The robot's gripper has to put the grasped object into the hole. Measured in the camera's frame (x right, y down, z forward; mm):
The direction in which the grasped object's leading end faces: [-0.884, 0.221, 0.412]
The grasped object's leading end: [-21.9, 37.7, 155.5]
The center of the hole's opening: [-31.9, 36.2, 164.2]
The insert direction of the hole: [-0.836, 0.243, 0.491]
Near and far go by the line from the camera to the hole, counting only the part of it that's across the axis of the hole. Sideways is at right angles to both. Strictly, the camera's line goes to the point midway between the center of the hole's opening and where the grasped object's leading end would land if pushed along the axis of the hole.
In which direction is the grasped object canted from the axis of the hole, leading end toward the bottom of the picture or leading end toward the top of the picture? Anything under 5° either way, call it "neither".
neither
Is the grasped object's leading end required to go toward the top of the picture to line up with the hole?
Yes
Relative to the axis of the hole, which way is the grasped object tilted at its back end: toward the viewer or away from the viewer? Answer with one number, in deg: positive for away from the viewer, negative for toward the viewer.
5.4
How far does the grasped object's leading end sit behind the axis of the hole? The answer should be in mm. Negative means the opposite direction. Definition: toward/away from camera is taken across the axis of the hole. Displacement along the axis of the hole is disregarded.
-2
